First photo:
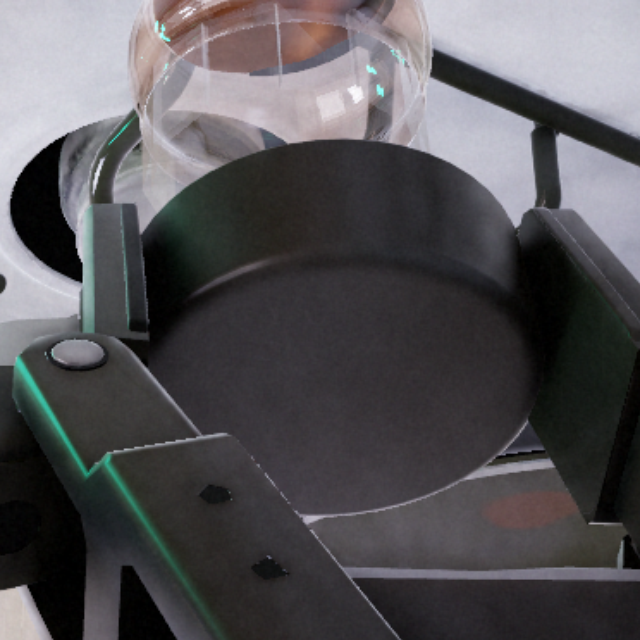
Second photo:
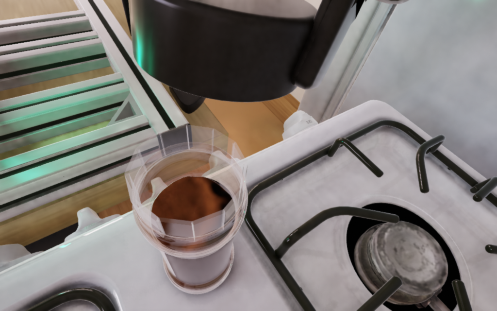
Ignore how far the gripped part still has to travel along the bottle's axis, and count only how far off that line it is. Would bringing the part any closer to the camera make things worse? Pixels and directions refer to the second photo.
No
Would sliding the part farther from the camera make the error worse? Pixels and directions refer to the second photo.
Yes
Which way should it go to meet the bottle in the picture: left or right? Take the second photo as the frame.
Left
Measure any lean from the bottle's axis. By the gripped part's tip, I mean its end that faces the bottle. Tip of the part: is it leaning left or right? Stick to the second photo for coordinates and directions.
Left.
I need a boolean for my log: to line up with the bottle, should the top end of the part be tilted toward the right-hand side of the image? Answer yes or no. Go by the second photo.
no
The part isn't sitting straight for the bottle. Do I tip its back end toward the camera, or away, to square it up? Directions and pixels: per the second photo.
Toward
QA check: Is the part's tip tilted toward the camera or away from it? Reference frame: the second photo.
The tip is tilted 10° toward the camera.
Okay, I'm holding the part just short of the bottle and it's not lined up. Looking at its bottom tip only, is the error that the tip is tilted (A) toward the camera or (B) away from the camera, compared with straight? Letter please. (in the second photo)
A
